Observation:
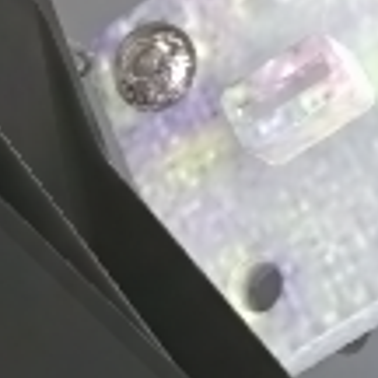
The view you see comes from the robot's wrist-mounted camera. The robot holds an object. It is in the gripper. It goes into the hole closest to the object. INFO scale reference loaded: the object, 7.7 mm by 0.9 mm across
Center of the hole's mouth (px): (282, 90)
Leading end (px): (73, 78)
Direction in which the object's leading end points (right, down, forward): [0.52, 0.42, 0.74]
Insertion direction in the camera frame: [0.51, 0.40, 0.76]
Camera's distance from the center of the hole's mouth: 24.0 cm
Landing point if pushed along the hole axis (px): (244, 168)
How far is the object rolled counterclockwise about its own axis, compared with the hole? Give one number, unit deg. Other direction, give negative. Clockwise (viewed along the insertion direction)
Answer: -16
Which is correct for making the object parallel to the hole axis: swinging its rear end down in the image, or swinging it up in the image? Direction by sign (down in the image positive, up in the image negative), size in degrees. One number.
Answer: 1
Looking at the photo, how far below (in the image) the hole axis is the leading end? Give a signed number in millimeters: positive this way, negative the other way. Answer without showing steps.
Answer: 8.1
